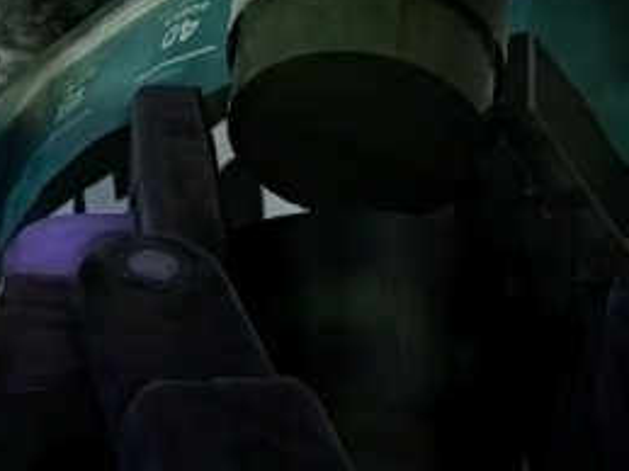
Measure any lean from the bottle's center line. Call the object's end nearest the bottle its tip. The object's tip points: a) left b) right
a
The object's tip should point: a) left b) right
b
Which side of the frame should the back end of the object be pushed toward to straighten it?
Left
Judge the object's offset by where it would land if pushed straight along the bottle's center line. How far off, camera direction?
2.2 mm too far from the camera.
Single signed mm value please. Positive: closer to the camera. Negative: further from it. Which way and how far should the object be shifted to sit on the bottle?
2.2
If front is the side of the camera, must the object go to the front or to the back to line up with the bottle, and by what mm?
To the front, 2.2 mm.
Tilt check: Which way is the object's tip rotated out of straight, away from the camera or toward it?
The tip is rotated 14° toward the camera.
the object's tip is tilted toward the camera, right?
yes
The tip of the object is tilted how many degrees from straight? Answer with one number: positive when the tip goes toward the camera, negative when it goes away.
+14°
